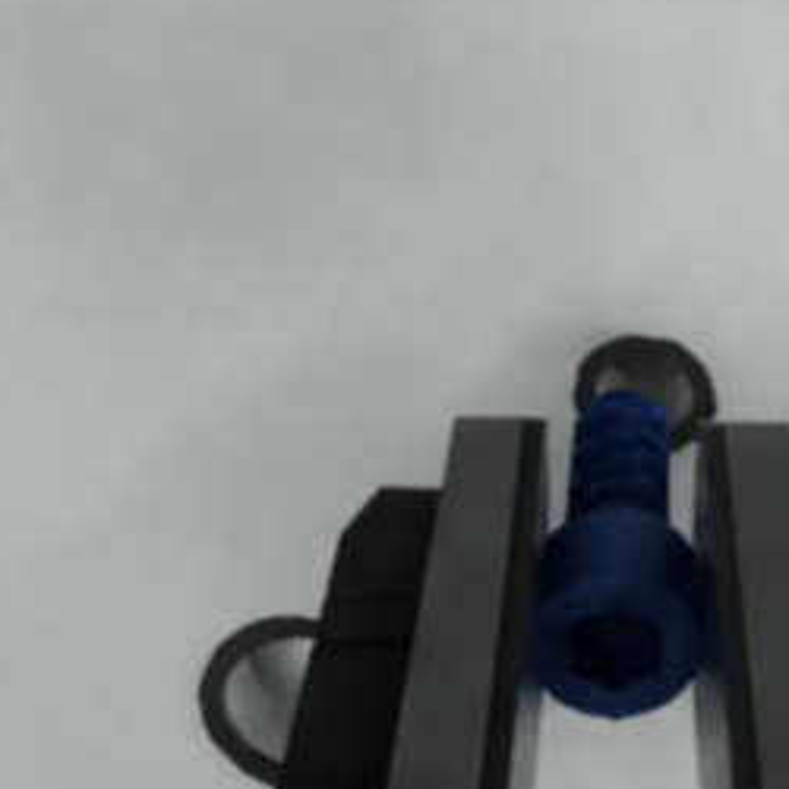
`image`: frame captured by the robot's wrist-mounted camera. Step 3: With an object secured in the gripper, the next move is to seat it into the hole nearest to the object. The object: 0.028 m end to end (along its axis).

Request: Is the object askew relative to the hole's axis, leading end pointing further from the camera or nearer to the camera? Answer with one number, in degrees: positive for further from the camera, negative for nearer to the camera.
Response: -1
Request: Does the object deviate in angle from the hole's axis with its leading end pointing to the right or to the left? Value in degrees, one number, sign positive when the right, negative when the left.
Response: -4
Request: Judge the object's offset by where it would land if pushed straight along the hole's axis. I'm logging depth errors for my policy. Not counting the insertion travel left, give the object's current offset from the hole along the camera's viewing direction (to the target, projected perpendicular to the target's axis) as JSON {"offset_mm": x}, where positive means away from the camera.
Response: {"offset_mm": -1}
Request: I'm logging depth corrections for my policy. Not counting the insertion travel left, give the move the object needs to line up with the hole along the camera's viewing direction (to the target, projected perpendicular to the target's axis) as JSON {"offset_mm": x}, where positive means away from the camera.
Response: {"offset_mm": 1}
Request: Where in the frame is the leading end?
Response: (621, 427)
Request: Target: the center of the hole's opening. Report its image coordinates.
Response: (643, 397)
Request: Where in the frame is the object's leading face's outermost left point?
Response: (573, 423)
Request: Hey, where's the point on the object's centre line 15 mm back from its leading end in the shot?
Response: (619, 534)
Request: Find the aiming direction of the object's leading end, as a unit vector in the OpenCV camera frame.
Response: [-0.02, -0.38, 0.93]
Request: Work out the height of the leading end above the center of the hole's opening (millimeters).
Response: 8
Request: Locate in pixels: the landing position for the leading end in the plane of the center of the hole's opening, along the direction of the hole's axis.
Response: (627, 381)
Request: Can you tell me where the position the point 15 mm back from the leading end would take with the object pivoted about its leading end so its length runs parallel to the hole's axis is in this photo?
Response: (608, 530)
